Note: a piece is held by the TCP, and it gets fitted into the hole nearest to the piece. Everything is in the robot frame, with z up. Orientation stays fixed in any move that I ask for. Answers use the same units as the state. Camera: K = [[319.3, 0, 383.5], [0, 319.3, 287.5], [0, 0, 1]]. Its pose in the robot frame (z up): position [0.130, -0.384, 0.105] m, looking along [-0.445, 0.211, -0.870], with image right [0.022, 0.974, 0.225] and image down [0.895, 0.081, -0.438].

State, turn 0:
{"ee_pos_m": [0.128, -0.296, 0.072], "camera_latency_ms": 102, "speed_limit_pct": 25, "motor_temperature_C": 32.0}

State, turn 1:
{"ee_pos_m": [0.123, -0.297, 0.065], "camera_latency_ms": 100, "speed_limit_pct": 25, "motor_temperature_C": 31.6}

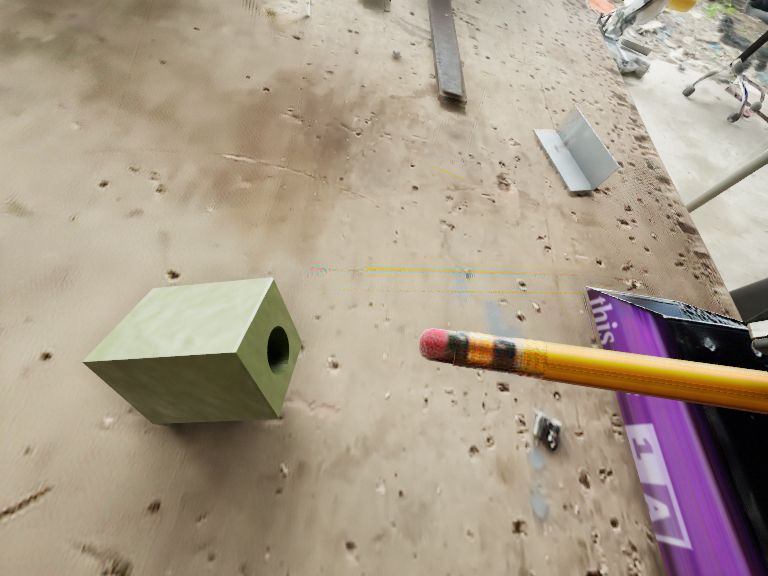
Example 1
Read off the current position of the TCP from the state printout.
[0.123, -0.297, 0.065]
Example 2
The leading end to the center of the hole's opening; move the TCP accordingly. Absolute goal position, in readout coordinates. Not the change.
[0.123, -0.328, 0.052]
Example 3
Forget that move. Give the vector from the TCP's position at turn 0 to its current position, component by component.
[-0.005, -0.001, -0.007]
